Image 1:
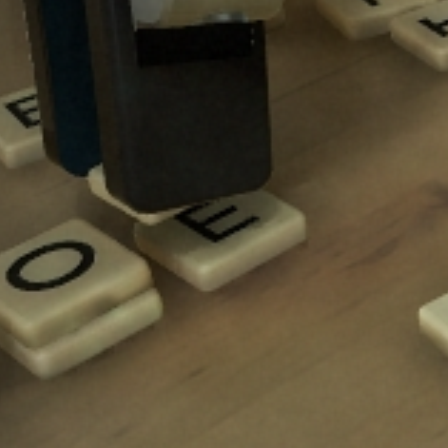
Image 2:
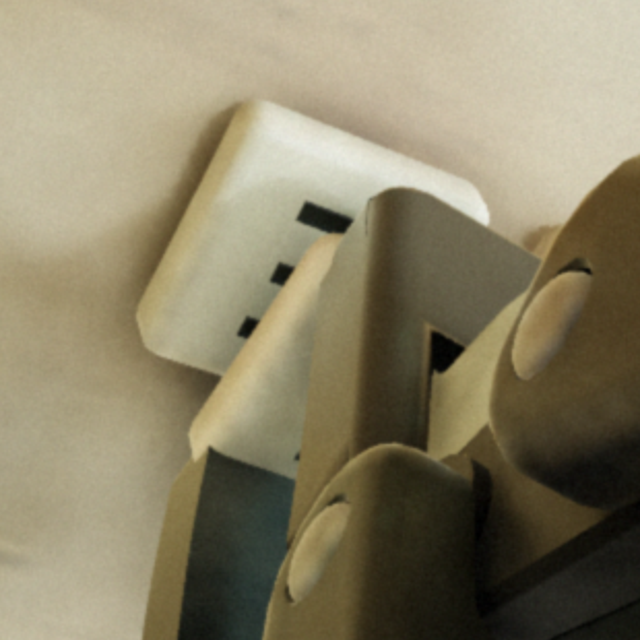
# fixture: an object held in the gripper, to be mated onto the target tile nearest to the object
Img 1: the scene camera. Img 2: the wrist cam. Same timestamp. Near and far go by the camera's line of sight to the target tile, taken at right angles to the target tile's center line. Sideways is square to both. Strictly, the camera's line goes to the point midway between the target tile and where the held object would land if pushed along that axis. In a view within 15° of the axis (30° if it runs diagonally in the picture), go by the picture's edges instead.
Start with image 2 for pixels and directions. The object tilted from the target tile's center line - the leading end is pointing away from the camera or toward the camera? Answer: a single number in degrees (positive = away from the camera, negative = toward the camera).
-6

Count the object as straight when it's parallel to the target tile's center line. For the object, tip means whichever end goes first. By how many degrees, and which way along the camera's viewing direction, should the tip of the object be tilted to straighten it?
6° away from the camera

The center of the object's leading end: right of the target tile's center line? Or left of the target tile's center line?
right

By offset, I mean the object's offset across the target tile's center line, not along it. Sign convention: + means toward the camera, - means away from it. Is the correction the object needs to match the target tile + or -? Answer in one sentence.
The correction is +.

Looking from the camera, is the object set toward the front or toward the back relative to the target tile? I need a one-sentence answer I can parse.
It is set toward the back.

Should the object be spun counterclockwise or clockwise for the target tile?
Counterclockwise

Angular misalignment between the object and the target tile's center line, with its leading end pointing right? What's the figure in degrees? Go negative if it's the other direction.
4

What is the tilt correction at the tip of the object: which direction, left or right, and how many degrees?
Left, 4°
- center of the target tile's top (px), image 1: [218, 217]
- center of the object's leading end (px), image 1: [178, 180]
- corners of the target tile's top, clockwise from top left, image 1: [126, 223], [235, 169], [309, 212], [199, 271]
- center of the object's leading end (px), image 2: [372, 379]
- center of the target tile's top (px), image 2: [320, 283]
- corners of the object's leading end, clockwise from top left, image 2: [323, 223], [562, 321], [415, 516], [179, 438]
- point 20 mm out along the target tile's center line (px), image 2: [384, 440]
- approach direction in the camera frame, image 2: [-0.28, -0.54, 0.79]
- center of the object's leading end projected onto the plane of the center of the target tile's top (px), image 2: [349, 324]
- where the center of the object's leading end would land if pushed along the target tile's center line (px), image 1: [190, 222]

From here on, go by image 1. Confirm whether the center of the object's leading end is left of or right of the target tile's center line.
left

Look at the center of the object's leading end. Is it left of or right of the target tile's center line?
left

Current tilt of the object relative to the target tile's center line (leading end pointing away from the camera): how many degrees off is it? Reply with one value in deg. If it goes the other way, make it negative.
-5

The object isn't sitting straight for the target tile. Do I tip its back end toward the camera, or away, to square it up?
Toward
